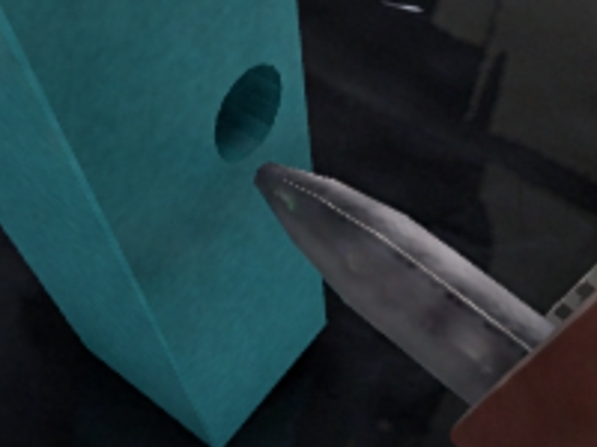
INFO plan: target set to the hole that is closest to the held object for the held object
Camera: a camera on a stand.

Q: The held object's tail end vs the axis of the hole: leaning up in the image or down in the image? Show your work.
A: Leading end at [256, 168]
20 mm back along its center line: [403, 285]
If it were straight, that would be at [415, 264]
The difference has a component of 24.9 px down in the image
At about 10.33 px/mm, that's 24.9 / 10.33 = 2.4 mm
Its tail end leans asin(2.4 / 20) = 7° that way, so its leading end points up in the image
Answer: down
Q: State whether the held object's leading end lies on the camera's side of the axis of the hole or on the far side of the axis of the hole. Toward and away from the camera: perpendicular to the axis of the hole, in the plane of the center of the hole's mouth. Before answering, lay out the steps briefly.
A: Leading end at [256, 168], hole at [249, 114]
Gap along the axis ≈ 1.7 mm
Pushed straight in, it lands at [244, 160]
Its miss has a component of 19.3 px away from the camera
Scale that way ≈ 4.71 px/mm
Offset = 19.3 / 4.71 = 4.1 mm
Answer: far side
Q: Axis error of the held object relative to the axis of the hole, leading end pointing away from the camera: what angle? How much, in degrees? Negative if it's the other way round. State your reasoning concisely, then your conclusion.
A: Leading end at [256, 168]
20 mm back along its center line: [403, 285]
If it were straight, that would be at [415, 264]
The difference has a component of 2.4 px away from the camera
At about 2.58 px/mm, that's 2.4 / 2.58 = 0.9 mm
Its tail end leans asin(0.9 / 20) = 3° that way, so its leading end points towards the camera
Answer: -3
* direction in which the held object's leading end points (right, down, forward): [-0.73, -0.60, 0.32]
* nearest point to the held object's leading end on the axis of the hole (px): [262, 121]
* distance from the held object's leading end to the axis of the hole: 6.0 mm
